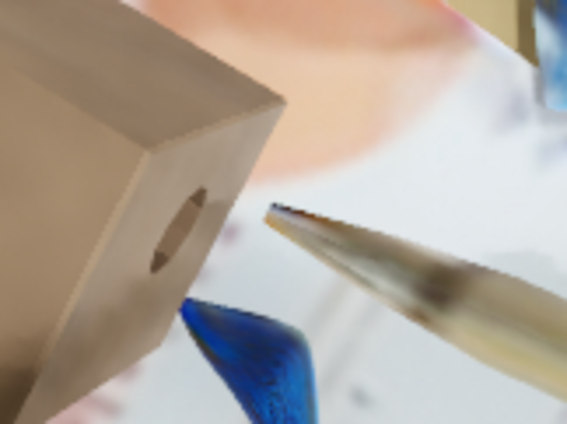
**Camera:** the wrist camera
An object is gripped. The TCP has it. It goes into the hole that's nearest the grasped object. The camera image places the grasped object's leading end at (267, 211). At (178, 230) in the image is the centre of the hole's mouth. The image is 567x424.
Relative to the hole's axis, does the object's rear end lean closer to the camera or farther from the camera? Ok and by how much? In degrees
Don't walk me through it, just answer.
farther, 12°

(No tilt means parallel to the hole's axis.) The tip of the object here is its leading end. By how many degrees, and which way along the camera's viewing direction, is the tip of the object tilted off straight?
12° toward the camera

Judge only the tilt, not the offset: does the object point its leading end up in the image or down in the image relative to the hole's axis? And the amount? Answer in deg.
down, 6°

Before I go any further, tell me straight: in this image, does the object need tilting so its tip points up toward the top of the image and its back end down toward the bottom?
Yes

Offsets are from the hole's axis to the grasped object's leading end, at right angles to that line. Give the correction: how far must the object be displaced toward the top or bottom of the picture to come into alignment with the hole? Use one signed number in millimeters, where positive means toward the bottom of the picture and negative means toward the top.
+5.5 mm

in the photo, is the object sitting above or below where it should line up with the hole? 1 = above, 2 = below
1

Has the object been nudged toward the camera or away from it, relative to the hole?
Toward it

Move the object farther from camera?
Yes
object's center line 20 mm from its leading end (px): (472, 307)
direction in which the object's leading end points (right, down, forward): [-0.90, -0.43, -0.02]
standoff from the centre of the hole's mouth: 0.0076 m
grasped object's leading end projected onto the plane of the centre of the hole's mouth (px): (195, 168)
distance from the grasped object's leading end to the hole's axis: 0.0093 m
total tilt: 14°
